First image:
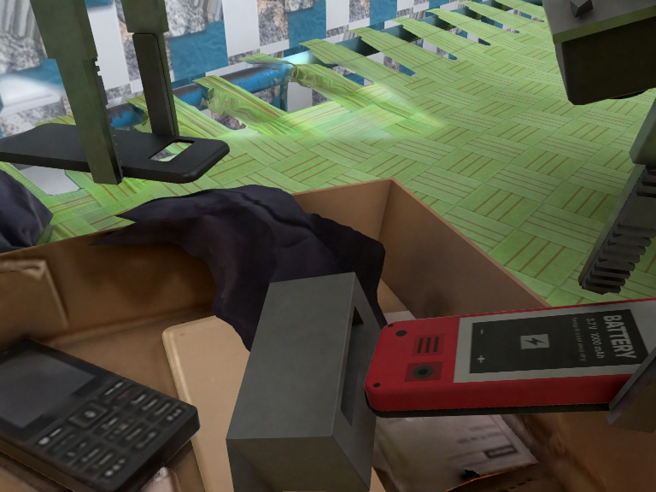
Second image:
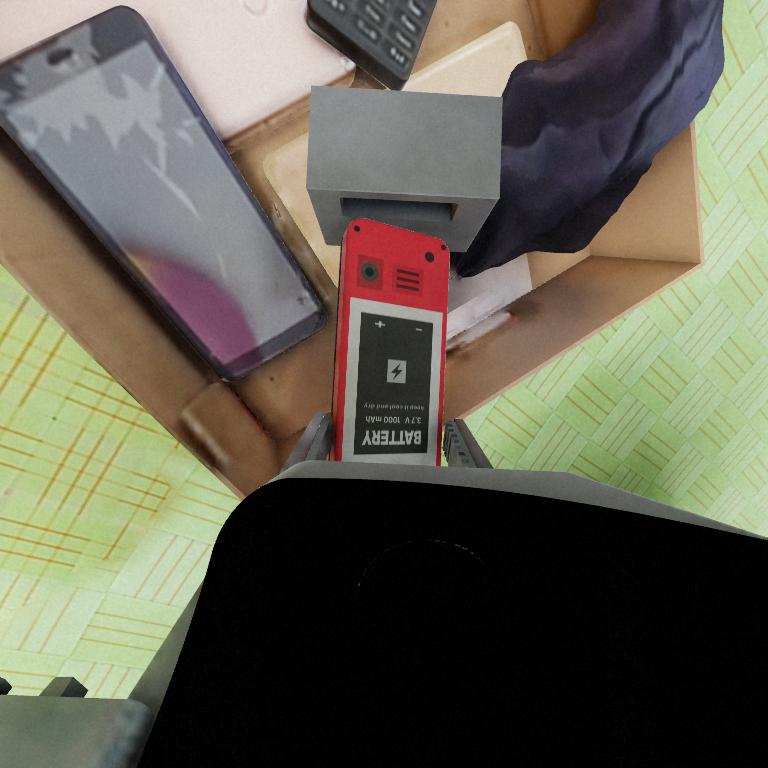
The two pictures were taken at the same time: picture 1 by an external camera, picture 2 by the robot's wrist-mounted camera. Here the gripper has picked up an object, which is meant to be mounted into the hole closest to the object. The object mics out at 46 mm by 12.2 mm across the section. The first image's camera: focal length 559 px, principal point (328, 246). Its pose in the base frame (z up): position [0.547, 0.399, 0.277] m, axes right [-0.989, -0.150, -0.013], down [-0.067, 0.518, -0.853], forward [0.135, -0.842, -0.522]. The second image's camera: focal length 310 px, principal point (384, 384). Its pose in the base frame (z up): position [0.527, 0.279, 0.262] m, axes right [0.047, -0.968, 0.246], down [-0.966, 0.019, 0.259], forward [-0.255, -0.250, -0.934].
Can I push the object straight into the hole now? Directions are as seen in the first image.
No. Roll the object 20.8° anticlockwise, as seen from its back end. Move the object 2.1 mm toward the top of the picture and 3.6 mm nearer to the camera. Then push it straight in.

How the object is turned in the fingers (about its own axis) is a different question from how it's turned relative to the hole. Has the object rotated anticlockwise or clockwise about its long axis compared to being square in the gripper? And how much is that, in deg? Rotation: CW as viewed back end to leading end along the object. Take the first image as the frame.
clockwise, 21.0°
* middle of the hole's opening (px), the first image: (353, 362)
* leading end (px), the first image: (375, 366)
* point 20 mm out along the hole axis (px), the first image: (404, 358)
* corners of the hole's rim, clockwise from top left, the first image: (354, 304), (363, 323), (351, 427), (340, 409)
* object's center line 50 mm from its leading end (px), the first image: (511, 357)
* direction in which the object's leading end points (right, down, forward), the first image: [-0.93, 0.14, 0.34]
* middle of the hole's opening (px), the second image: (398, 210)
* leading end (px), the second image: (397, 234)
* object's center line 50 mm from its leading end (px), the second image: (391, 351)
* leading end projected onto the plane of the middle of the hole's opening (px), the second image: (398, 216)
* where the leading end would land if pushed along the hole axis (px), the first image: (356, 368)

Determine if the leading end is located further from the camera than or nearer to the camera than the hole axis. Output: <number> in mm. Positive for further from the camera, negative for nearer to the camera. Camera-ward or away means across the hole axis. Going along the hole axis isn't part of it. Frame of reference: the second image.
4.2

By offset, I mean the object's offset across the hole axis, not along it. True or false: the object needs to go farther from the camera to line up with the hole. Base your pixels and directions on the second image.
False
